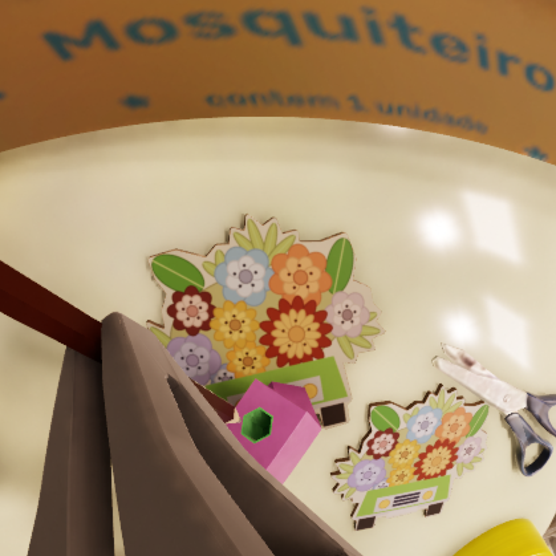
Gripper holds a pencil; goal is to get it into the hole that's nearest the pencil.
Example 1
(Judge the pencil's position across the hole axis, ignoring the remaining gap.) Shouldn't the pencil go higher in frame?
No

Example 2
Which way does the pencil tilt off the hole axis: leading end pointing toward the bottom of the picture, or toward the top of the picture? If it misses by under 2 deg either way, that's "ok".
ok

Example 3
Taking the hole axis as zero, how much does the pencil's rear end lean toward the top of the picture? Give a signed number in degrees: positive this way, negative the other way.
-1

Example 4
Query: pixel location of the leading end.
(240, 421)

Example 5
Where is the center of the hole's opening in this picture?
(256, 425)

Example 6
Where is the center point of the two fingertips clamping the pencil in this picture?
(109, 335)

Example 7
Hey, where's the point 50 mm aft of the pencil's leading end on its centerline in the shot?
(168, 380)

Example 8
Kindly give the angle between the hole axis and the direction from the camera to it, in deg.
22 deg

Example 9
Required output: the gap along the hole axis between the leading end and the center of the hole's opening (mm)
4.7 mm

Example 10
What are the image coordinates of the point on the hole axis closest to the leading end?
(252, 422)

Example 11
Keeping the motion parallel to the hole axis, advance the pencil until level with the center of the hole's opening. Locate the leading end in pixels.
(245, 424)
